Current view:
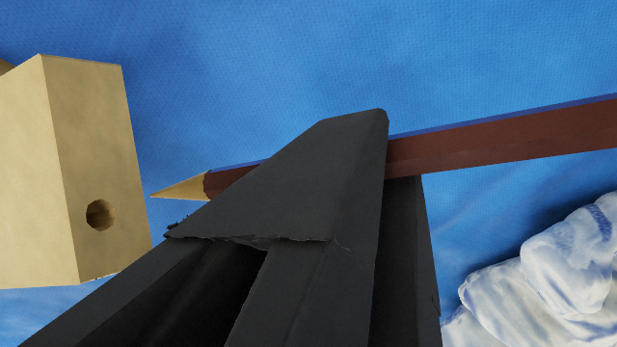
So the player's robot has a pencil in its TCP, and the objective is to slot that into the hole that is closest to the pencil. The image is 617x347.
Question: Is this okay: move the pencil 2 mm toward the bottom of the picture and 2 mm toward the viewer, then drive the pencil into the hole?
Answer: Yes. It's already straight, so go ahead.

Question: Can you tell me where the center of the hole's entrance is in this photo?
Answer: [100, 215]

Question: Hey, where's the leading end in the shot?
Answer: [150, 195]

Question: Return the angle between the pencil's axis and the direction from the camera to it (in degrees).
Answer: 39.2°

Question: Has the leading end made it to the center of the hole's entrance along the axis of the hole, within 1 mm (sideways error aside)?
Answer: no

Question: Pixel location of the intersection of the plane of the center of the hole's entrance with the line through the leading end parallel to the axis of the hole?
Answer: [104, 205]

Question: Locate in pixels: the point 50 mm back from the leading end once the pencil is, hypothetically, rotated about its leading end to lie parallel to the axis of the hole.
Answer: [338, 155]
